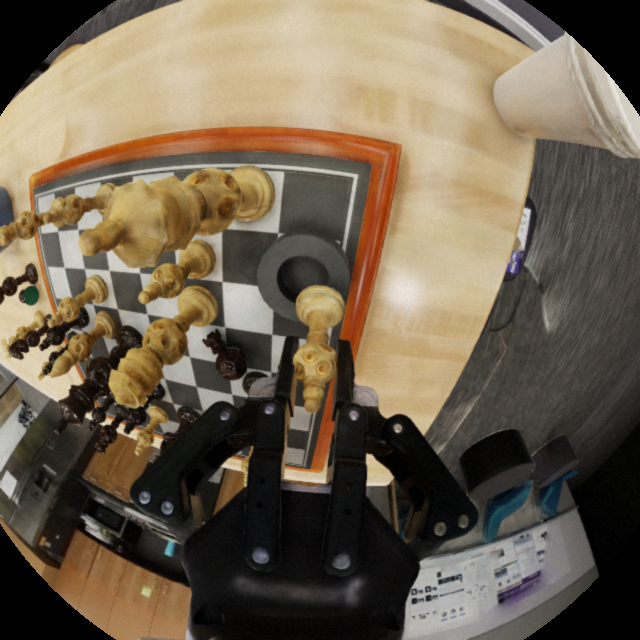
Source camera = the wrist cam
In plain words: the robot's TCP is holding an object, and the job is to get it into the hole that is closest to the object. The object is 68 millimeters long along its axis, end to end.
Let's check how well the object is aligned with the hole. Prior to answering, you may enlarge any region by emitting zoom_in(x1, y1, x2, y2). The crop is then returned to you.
zoom_in(170, 190, 420, 440)
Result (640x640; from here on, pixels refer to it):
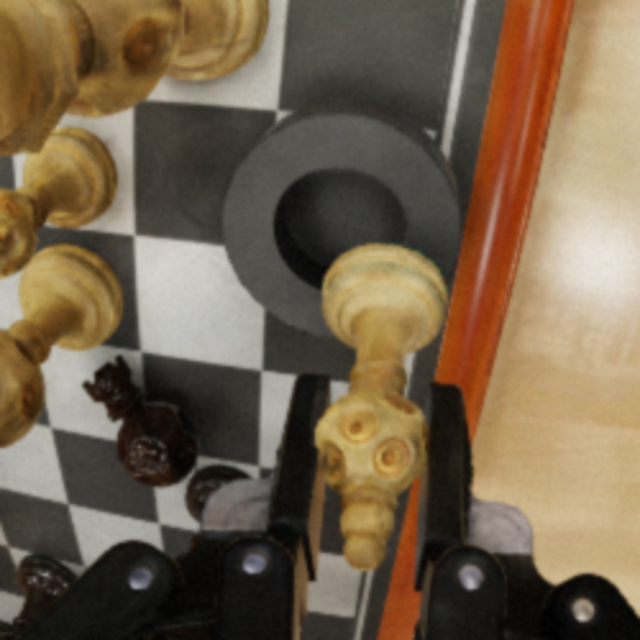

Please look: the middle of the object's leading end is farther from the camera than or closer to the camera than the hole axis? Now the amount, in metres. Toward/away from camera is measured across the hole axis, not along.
0.0076 m farther

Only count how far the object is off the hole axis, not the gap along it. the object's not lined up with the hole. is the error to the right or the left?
to the right

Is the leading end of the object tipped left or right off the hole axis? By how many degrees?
3° left

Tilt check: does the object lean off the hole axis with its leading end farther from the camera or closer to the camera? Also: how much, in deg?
15° closer

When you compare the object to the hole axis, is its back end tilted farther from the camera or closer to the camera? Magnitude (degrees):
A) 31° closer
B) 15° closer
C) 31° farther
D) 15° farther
D

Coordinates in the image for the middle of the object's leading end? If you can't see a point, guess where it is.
x=384, y=290

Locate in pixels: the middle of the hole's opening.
x=339, y=233

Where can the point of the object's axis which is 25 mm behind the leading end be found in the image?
x=378, y=372

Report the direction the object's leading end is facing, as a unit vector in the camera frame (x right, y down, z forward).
[0.05, -0.72, 0.70]

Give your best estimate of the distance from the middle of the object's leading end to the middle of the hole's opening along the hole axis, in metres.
0.0097

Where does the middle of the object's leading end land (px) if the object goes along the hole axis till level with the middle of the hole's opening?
x=386, y=272

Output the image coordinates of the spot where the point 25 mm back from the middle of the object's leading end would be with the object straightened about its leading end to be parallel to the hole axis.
x=378, y=346
